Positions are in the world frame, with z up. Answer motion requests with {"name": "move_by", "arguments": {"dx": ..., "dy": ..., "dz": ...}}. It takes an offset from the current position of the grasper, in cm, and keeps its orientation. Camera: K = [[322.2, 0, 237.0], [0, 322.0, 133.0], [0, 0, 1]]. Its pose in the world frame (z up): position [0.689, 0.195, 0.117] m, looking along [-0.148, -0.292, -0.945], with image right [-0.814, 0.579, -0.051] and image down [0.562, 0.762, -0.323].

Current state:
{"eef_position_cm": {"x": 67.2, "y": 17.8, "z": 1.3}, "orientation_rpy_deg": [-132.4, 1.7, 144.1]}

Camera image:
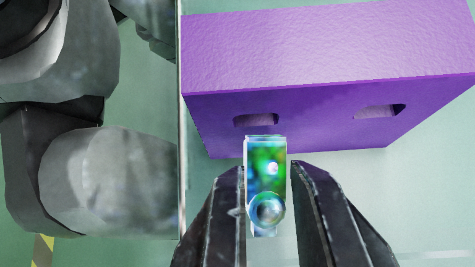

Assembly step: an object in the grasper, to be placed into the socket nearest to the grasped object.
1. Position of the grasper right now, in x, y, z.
{"x": 67.2, "y": 17.8, "z": 1.3}

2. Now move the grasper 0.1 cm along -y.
{"name": "move_by", "arguments": {"dx": 0.0, "dy": -0.1, "dz": 0.0}}

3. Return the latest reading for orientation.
[-132.4, 1.7, 144.1]
